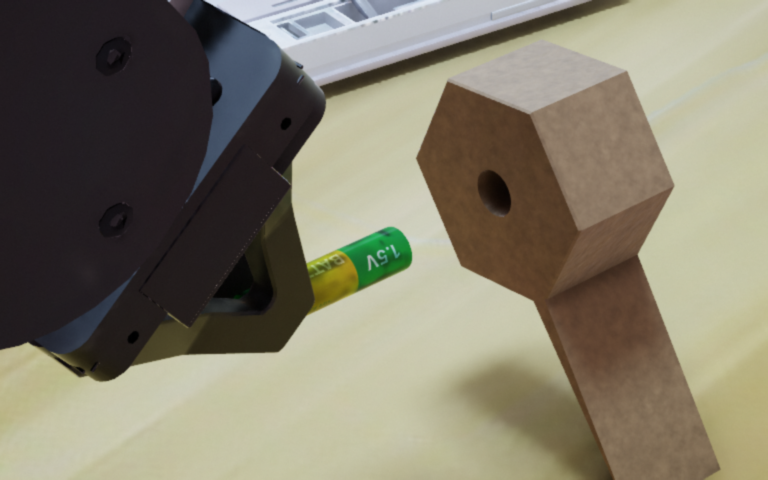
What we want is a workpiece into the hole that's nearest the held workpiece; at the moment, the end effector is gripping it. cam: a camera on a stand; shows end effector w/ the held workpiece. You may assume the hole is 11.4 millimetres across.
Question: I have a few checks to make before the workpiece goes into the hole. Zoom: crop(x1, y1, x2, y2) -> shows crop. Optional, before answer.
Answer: crop(310, 80, 580, 350)
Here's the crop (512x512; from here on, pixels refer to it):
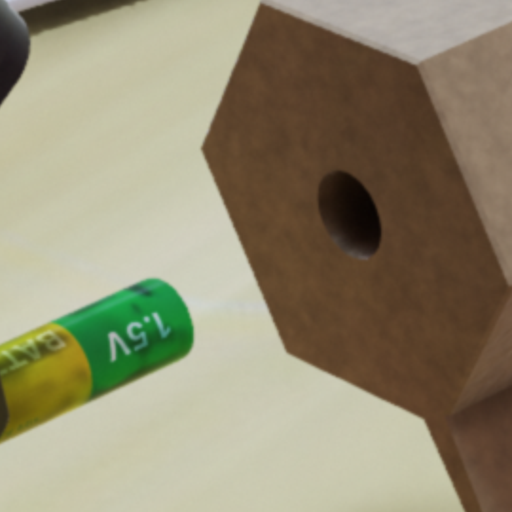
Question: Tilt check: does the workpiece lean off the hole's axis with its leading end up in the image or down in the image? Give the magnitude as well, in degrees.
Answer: 0 degrees
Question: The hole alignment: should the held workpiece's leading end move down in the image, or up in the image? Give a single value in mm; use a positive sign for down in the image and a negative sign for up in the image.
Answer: -2
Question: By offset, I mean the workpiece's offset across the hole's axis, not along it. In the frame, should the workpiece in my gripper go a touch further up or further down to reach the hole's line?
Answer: up
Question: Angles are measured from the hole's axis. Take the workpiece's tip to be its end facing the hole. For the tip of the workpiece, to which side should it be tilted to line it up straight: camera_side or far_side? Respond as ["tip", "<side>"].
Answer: ["tip", "camera_side"]
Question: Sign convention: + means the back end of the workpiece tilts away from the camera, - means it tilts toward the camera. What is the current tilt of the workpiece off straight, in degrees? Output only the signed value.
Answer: -2
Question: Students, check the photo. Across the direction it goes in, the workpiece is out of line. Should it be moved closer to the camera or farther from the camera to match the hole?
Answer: Closer
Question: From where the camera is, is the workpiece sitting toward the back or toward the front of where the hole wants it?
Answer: back
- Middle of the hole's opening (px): (349, 214)
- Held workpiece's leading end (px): (167, 317)
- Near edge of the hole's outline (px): (374, 203)
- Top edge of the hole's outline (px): (329, 171)
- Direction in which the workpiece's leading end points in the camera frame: [0.75, -0.34, 0.56]
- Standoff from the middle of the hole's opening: 28 mm
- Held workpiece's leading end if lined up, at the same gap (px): (168, 297)
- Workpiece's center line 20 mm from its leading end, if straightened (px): (34, 378)
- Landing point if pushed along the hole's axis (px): (348, 234)
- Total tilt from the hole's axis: 2 degrees
